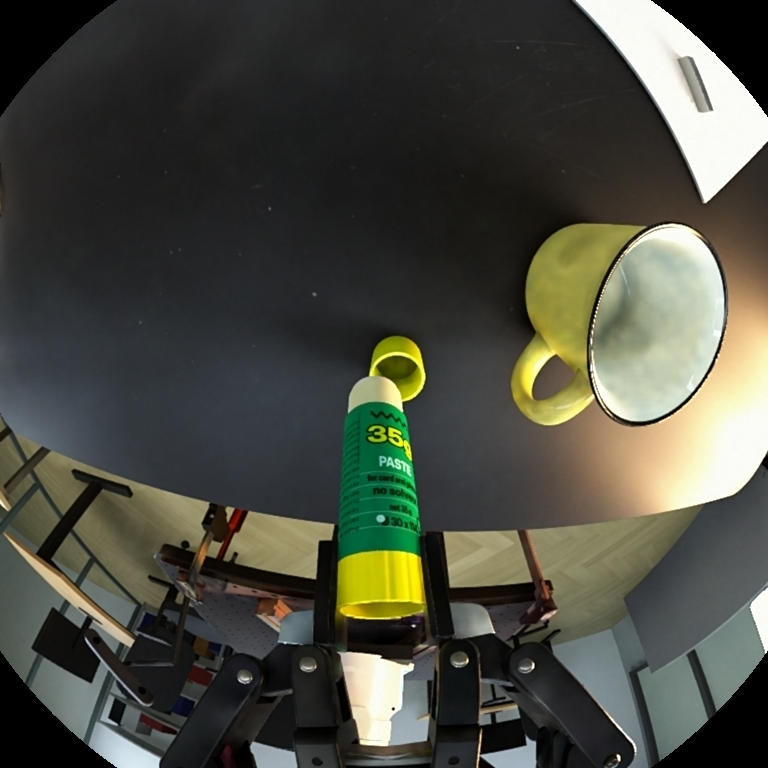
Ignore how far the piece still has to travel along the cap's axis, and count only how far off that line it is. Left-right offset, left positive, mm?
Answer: 12 mm

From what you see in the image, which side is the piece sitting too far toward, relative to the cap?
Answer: The left

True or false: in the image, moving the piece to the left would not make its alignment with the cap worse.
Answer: False

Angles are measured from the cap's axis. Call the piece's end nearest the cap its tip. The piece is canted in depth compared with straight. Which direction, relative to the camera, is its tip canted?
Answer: Toward the camera

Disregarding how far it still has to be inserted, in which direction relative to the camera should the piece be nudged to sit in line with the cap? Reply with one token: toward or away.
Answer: toward

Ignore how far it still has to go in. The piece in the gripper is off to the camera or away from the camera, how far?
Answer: Away from the camera, 6 mm.

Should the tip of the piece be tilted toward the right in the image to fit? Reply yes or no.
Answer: yes
